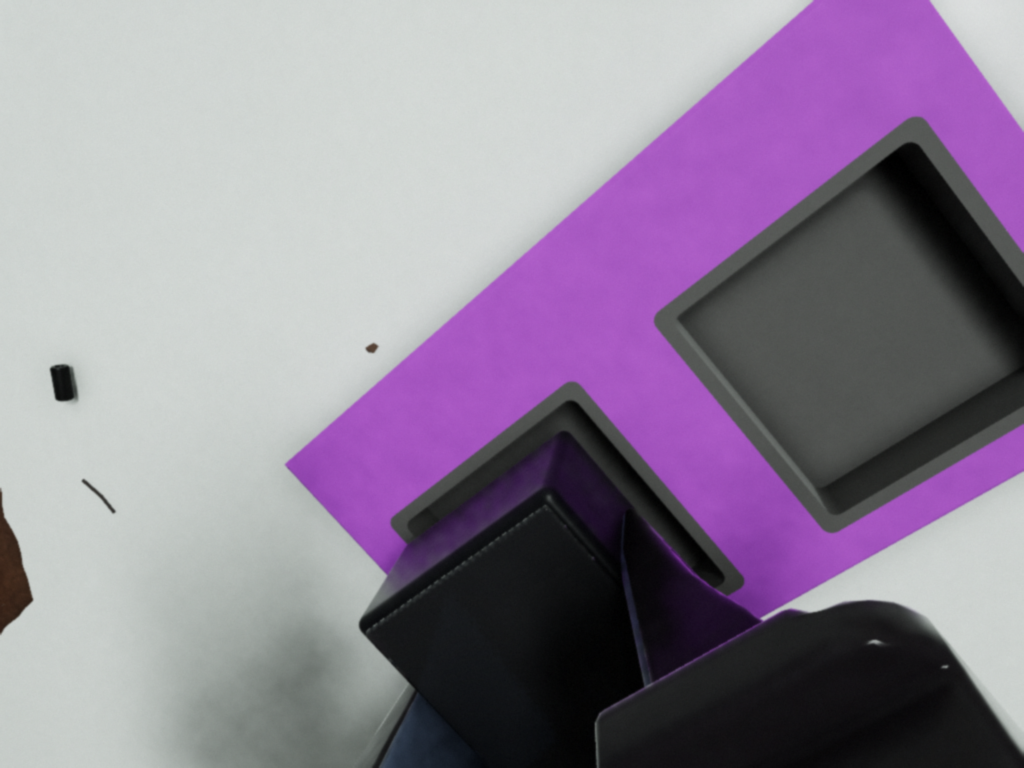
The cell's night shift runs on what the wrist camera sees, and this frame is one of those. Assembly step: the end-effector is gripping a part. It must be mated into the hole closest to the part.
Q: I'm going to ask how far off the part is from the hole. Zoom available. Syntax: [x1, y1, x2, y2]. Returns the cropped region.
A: [340, 228, 880, 768]
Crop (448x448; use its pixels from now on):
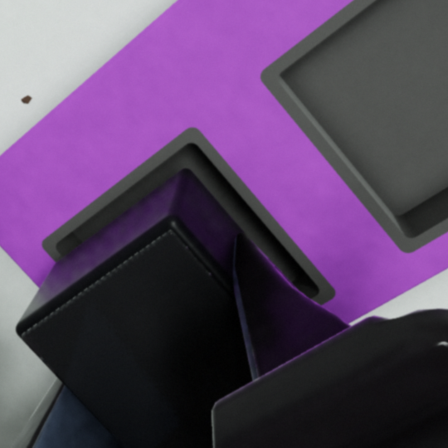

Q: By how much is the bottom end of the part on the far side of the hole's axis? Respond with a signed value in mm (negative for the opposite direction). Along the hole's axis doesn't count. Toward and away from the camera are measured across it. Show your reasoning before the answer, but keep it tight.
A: Leading end at [178, 285], hole at [182, 268]
Gap along the axis ≈ 3.0 mm
Pushed straight in, it lands at [179, 279]
Its miss has a component of 11.3 px to the far side
Scale that way ≈ 3.24 px/mm
Offset = 11.3 / 3.24 = 3.5 mm
Final answer: +3.5

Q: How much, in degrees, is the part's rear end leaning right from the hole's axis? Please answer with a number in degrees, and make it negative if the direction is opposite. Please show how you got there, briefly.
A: Leading end at [178, 285]
30 mm back along its center line: [162, 361]
If it were straight, that would be at [161, 362]
The difference has a component of 0.8 px right
At about 4.7 px/mm, that's 0.8 / 4.7 = 0.2 mm
Its rear end leans asin(0.2 / 30) = 0° that way
Final answer: 0

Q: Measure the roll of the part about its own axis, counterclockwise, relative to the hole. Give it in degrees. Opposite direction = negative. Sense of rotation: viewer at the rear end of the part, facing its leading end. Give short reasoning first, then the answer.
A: Across its leading end, its midline runs from [116, 215] to [237, 352]
Matched to the hole, that would run from [116, 216] to [238, 352]
So it's rolled about 0°
Final answer: 0

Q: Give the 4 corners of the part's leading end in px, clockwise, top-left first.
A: [53, 263], [187, 163], [312, 308], [170, 391]

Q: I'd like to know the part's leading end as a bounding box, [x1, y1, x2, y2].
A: [53, 163, 312, 391]

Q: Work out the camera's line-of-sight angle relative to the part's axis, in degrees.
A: 33

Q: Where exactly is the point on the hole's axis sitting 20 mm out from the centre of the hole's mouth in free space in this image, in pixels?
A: [173, 312]

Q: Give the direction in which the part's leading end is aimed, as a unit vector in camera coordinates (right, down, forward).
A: [0.17, -0.29, 0.94]
